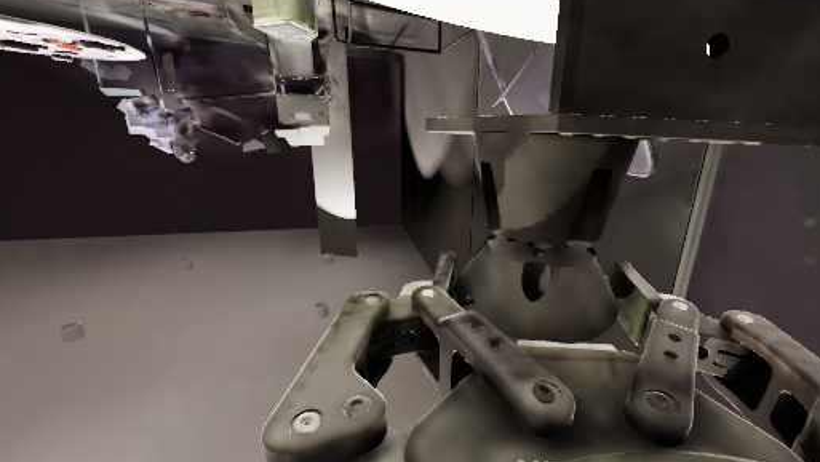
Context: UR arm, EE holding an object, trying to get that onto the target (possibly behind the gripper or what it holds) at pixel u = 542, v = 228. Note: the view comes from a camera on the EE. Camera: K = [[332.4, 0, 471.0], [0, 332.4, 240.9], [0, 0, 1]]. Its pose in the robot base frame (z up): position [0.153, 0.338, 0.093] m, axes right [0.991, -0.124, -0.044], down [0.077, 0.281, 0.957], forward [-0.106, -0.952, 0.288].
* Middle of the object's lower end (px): [540, 243]
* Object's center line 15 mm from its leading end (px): [536, 273]
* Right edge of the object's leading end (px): [597, 250]
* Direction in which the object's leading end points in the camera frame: [0.05, -0.92, -0.38]
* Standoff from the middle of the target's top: 8 mm
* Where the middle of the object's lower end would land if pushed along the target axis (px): [542, 226]
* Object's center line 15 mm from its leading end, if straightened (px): [536, 274]
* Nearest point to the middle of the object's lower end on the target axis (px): [540, 245]
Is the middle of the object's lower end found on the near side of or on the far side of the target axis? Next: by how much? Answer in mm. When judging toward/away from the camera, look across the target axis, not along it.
Unclear from this view: probably between 0 mm and 13 mm to the far side. A closer look or another angle would help.
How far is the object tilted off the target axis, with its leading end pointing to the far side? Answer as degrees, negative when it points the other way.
-5
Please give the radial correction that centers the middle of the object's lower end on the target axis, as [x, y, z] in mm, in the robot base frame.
[0.0, 3.4, 0.0]
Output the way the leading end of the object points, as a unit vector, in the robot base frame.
[0.02, 0.10, -1.00]
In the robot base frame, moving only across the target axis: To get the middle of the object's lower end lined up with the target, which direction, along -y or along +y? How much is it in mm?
Unclear from this view: somewhere between 4 mm -y and 8 mm +y. I'd look again from closer, or from another side.
